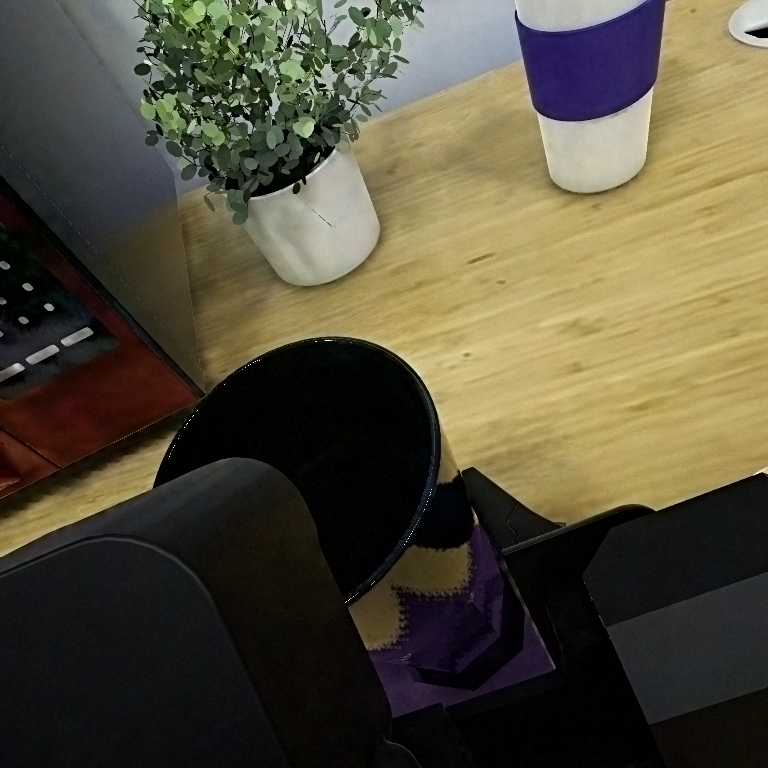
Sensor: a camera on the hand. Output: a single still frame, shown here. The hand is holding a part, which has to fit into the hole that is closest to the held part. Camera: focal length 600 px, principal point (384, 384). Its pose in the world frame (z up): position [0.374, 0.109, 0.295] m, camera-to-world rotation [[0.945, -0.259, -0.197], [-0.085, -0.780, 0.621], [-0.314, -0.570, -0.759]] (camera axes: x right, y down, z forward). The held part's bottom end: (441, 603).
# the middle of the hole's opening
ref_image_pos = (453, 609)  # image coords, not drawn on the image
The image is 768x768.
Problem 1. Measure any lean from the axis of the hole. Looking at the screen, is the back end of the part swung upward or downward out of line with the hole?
downward

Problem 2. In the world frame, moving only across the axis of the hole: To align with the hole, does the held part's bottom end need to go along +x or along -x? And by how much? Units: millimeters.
3.9 mm +x

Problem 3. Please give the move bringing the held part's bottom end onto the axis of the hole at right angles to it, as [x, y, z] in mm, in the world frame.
[3.9, -2.7, 0.0]

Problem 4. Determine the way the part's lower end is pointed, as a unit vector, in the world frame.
[0.05, 0.03, -1.00]

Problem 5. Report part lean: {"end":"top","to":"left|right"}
{"end":"top","to":"left"}

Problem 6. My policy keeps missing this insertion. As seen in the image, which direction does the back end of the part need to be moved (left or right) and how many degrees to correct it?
Right, 3 degrees

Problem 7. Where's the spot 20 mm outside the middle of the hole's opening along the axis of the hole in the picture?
(441, 594)

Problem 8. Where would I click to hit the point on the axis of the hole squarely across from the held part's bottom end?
(451, 608)

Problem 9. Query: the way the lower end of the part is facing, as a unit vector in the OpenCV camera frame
[0.36, 0.53, 0.77]

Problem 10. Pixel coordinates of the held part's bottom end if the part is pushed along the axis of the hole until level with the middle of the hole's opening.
(442, 604)

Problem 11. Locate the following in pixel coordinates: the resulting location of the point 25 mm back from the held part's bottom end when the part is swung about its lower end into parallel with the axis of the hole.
(425, 583)

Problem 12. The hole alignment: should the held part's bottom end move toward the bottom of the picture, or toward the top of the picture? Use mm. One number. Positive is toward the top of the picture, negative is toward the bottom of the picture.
-2.4

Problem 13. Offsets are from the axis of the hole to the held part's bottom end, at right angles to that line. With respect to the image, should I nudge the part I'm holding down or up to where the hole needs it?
down

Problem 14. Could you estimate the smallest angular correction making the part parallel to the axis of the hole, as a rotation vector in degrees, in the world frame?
[-2, 3, 0]
